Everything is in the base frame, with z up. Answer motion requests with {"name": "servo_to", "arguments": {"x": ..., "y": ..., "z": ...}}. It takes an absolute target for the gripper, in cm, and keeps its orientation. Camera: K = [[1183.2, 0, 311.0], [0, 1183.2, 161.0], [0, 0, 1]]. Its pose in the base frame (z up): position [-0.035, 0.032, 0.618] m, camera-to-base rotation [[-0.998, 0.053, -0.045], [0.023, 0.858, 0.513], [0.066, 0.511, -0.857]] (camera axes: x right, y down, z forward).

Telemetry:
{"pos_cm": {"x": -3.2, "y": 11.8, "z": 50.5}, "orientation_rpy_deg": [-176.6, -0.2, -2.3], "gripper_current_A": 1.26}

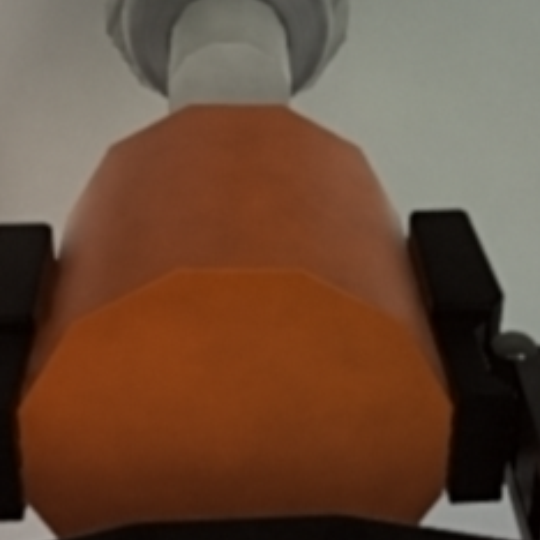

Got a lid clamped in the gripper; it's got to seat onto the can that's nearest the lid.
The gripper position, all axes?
{"x": -3.2, "y": 11.8, "z": 50.5}
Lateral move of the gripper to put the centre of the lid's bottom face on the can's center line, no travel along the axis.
{"name": "servo_to", "arguments": {"x": -3.2, "y": 11.1, "z": 50.5}}
